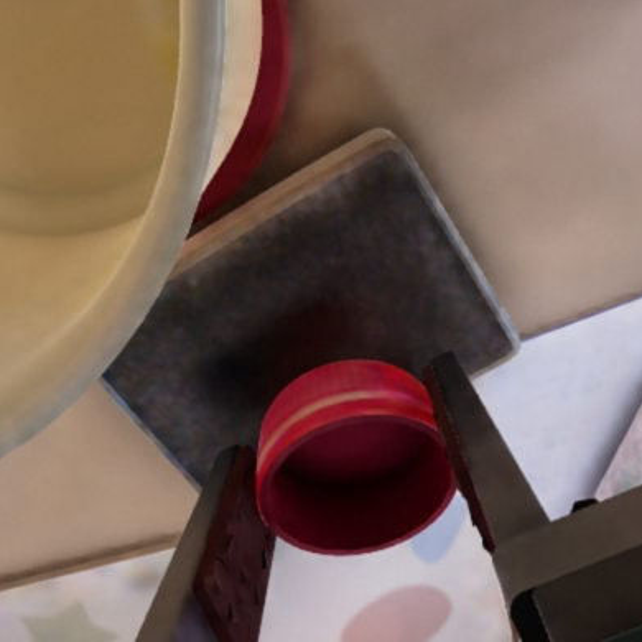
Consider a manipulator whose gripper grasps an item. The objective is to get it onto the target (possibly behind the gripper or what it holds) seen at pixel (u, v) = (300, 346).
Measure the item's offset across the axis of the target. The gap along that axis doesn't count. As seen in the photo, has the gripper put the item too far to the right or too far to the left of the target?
It has put it too far to the right.

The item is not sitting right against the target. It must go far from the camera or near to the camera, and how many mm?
Near to the camera, by 16.0 mm.

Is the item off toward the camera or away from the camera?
away from the camera

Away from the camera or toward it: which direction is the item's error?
Away from the camera.

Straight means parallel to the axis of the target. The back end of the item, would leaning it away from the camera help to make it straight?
No

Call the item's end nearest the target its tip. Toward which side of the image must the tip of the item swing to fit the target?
Right

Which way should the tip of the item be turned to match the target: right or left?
Right
